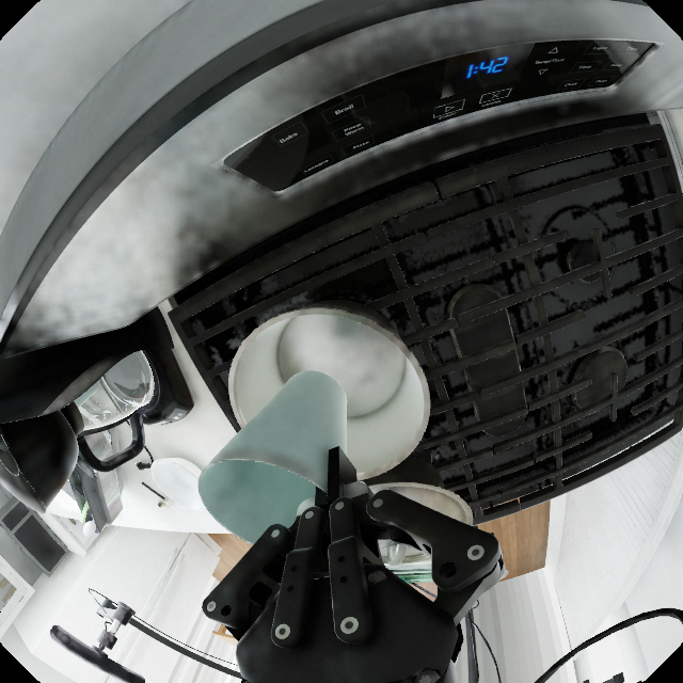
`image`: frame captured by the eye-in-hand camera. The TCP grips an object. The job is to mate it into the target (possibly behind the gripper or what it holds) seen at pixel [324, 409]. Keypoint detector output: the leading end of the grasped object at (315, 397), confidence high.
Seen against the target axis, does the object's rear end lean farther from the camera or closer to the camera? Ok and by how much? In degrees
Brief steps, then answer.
Leading end at (315, 397)
50 mm back along its center line: (301, 432)
If it were straight, that would be at (300, 431)
The difference has a component of 0.5 px farther from the camera
At about 1.01 px/mm, that's 0.5 / 1.01 = 0.5 mm
Its rear end leans asin(0.5 / 50) = 1° that way, so its leading end points closer to the camera
So: farther, 1°

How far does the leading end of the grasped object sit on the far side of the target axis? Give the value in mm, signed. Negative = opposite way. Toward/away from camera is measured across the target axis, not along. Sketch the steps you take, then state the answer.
Leading end at (315, 397), target at (324, 409)
Gap along the axis ≈ 3.3 mm
Pushed straight in, it lands at (316, 395)
Its miss has a component of 10.3 px closer to the camera
Scale that way ≈ 0.92 px/mm
Offset = 10.3 / 0.92 = 11.2 mm
So: -11.2

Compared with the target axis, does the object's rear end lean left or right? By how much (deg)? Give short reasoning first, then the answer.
Leading end at (315, 397)
50 mm back along its center line: (301, 432)
If it were straight, that would be at (300, 431)
The difference has a component of 0.6 px right
At about 1.34 px/mm, that's 0.6 / 1.34 = 0.4 mm
Its rear end leans asin(0.4 / 50) = 0° that way
So: 0°

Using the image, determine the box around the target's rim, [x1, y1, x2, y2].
[234, 314, 424, 479]

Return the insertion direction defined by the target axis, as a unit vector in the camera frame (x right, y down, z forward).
[0.15, -0.35, 0.92]
